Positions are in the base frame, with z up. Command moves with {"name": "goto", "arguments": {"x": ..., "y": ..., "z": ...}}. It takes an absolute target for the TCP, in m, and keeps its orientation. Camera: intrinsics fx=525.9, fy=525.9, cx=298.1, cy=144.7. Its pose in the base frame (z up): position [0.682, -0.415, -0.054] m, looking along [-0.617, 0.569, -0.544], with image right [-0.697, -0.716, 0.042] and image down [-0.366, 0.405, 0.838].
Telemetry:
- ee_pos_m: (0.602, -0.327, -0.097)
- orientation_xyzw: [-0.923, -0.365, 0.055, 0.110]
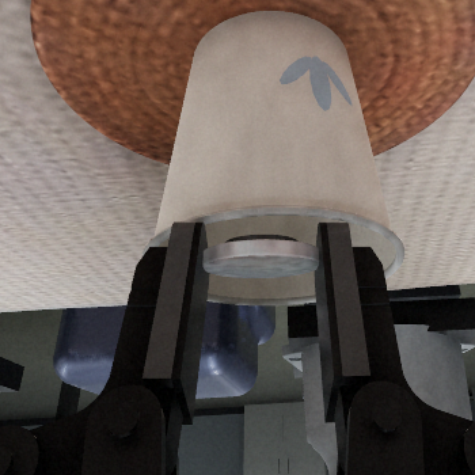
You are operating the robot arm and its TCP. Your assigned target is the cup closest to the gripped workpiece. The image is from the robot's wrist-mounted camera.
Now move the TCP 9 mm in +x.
{"name": "goto", "arguments": {"x": 0.611, "y": -0.327, "z": -0.097}}
